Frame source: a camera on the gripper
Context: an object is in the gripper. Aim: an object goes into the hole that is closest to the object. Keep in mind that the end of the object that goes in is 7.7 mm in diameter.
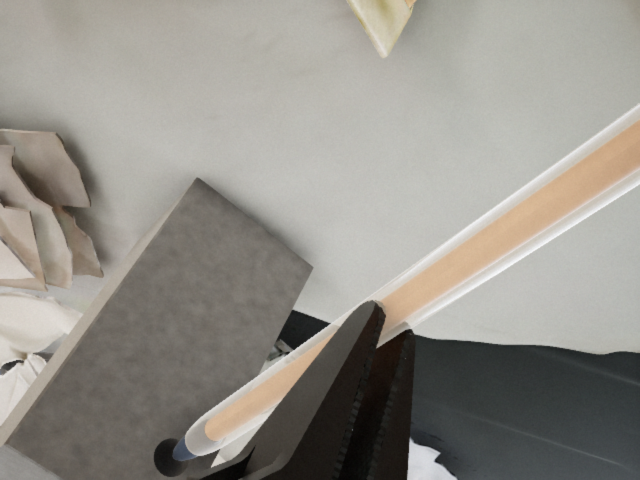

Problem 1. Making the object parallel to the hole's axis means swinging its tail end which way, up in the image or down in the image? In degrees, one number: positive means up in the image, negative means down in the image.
-6
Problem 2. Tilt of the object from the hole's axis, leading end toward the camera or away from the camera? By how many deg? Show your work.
If it were straight, the object would be seen about 24° from end-on
It's seen about 30° from end-on
Its tail end leans 30 - 24 = 6° away from the camera, so its leading end points toward the camera
So: 6 degrees toward
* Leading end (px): (175, 456)
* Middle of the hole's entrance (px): (171, 457)
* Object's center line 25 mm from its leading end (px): (229, 420)
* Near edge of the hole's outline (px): (154, 464)
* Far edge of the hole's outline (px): (188, 450)
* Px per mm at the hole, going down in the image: 4.5
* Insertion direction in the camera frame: [-0.54, 0.38, 0.75]
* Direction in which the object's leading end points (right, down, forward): [-0.57, 0.49, 0.66]
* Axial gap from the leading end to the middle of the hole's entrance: 2.9 mm
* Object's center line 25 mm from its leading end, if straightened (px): (224, 436)
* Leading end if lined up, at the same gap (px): (176, 455)
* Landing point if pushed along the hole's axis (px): (170, 458)
